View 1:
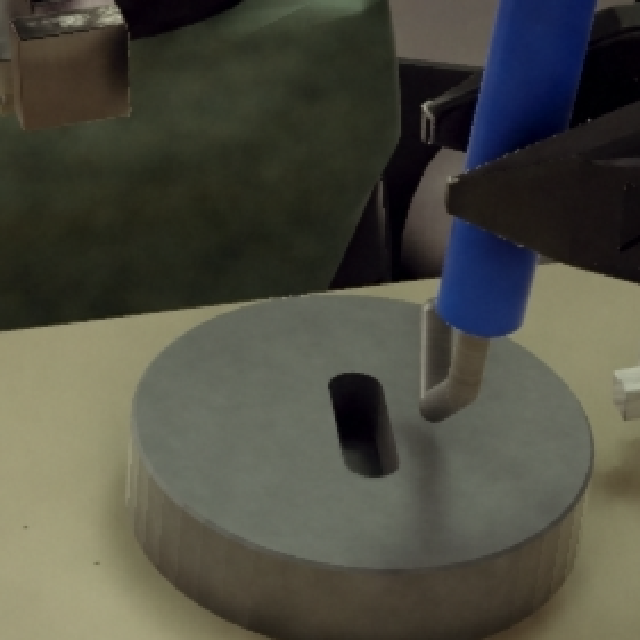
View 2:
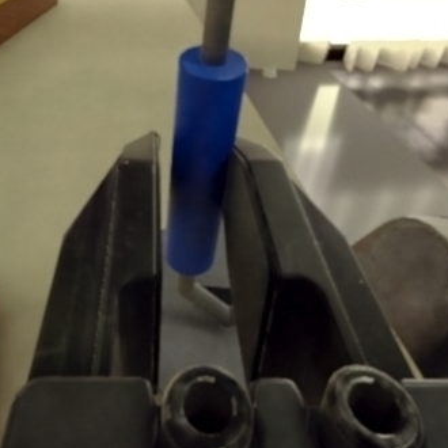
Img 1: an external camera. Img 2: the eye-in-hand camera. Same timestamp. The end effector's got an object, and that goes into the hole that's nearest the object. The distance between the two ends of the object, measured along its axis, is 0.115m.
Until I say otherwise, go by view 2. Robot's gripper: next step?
Tilt the object's tail end 4° away from the camera, pivoting on its lower end. Move the object 10.3 mm away from the camera. Then slide it straight in.
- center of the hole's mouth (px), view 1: (363, 423)
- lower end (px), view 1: (432, 419)
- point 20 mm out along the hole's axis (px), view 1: (375, 316)
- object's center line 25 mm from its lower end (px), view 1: (460, 284)
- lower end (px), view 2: (226, 322)
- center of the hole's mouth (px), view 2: (233, 300)
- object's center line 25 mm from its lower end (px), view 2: (238, 268)
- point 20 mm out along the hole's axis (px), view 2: (243, 255)
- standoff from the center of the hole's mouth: 3.2 mm
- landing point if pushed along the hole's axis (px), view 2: (225, 329)
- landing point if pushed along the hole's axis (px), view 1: (429, 436)
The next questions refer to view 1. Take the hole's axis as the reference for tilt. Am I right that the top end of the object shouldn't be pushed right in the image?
Yes
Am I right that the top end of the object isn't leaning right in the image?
No
